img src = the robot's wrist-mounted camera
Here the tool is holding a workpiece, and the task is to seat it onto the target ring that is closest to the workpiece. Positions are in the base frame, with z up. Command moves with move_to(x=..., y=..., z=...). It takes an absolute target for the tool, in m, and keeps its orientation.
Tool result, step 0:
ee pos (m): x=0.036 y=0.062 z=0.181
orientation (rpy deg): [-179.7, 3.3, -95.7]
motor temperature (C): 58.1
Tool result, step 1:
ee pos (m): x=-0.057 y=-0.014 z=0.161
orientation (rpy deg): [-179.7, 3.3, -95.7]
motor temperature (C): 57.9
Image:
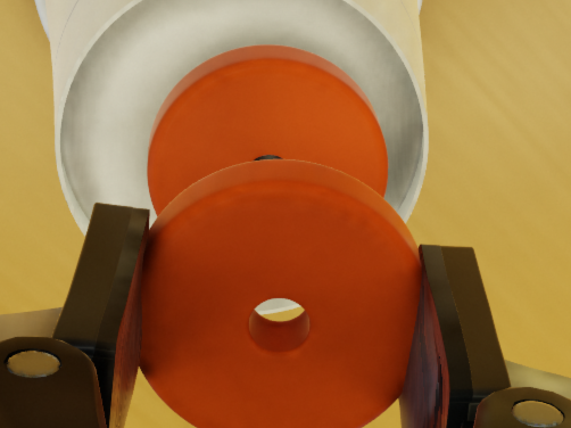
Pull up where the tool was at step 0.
x=0.036 y=0.062 z=0.181
